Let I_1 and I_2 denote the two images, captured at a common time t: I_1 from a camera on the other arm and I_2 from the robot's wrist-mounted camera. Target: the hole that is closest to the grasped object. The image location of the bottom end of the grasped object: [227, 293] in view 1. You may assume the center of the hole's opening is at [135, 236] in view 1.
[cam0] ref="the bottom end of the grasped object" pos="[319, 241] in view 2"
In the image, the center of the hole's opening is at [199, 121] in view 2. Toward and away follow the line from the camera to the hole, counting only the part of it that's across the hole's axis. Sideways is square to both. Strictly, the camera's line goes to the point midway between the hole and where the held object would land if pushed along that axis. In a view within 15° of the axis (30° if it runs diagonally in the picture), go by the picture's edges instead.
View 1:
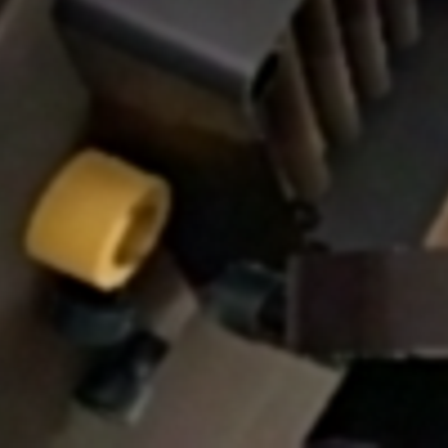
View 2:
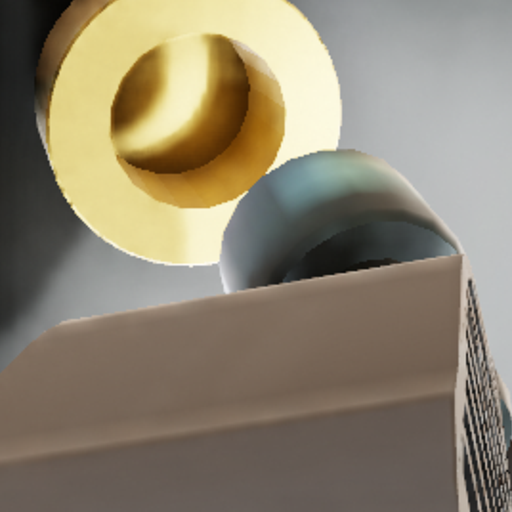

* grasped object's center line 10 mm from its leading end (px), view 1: [261, 307]
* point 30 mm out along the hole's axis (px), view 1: [240, 282]
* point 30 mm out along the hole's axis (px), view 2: [262, 179]
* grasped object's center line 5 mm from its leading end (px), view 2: [336, 267]
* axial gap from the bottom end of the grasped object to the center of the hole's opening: 30 mm
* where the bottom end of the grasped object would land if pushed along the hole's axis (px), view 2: [245, 171]
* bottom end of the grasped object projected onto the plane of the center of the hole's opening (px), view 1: [119, 245]
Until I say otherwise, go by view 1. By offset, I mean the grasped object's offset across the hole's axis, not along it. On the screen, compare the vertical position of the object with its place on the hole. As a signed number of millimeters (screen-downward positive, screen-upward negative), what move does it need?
-4 mm
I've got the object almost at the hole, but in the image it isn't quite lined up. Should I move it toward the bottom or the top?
top
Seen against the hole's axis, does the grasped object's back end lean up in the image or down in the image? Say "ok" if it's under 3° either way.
ok
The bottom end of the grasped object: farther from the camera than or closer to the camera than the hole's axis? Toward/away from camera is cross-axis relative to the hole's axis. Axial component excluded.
closer
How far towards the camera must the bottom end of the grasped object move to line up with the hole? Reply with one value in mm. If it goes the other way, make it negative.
-7
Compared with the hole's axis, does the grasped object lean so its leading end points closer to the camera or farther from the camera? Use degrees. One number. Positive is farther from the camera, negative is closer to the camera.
12
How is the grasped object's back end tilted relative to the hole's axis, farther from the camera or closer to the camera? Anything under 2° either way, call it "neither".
closer
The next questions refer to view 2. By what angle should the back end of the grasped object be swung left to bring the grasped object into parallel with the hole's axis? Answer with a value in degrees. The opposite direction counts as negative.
1
